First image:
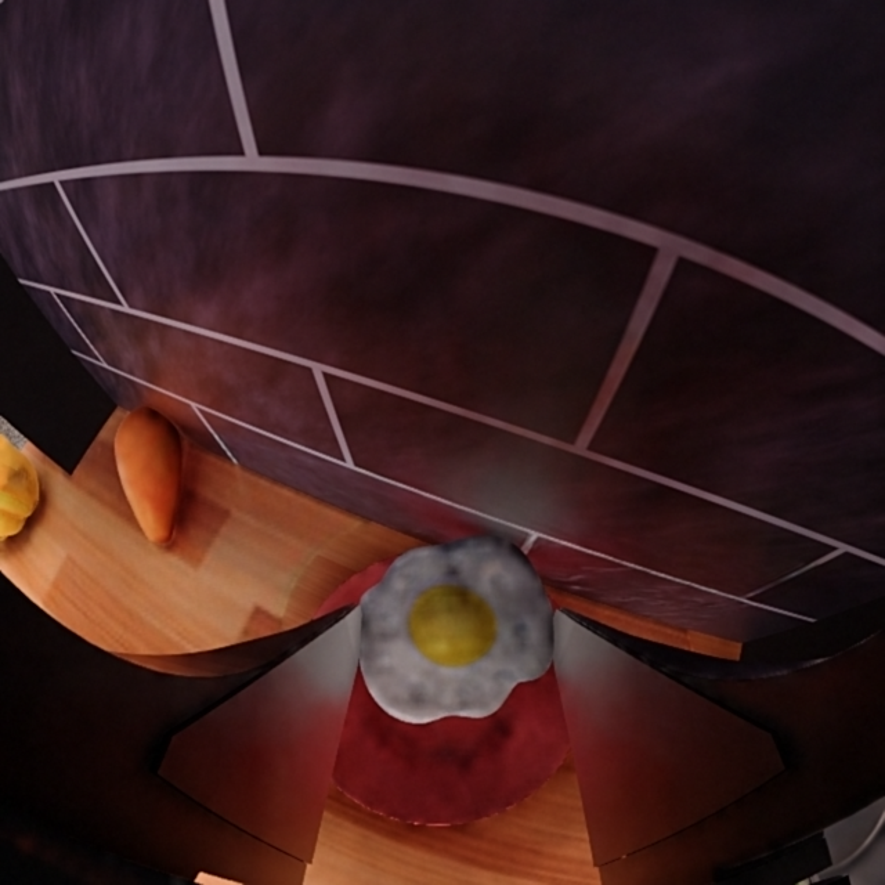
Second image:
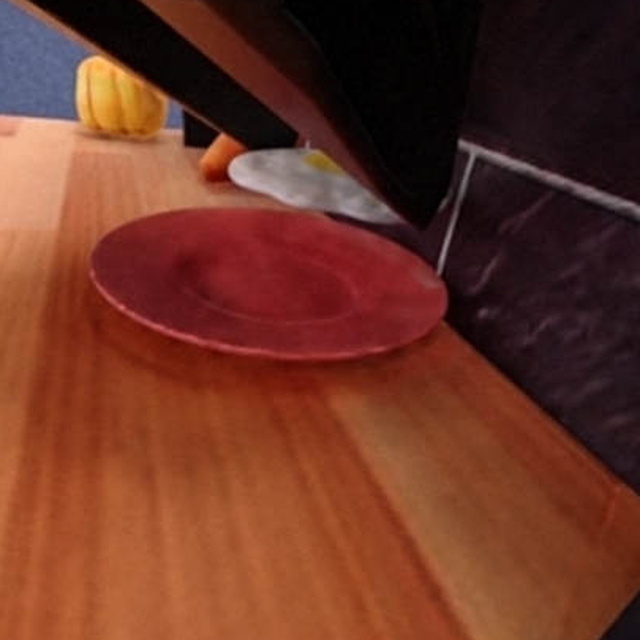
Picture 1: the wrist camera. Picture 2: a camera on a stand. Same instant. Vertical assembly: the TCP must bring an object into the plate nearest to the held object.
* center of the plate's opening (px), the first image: (442, 689)
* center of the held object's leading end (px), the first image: (453, 628)
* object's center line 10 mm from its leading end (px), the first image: (454, 624)
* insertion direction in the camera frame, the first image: [0.00, 0.50, 0.86]
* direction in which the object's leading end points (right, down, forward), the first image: [0.00, 0.49, 0.87]
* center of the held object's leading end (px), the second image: (341, 191)
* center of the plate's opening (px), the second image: (276, 263)
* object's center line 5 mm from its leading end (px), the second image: (344, 172)
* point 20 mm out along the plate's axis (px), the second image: (283, 190)
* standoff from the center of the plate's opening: 19.4 mm
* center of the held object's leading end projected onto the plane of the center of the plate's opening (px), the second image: (331, 257)
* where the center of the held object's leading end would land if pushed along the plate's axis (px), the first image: (452, 635)
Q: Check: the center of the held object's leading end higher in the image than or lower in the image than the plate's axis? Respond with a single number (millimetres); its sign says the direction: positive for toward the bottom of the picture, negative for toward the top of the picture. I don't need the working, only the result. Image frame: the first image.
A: -18.1
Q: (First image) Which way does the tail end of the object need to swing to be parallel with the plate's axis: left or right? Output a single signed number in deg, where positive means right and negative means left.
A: 0
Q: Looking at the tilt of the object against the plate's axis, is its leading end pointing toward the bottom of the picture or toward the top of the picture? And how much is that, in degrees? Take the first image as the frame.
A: 1° up
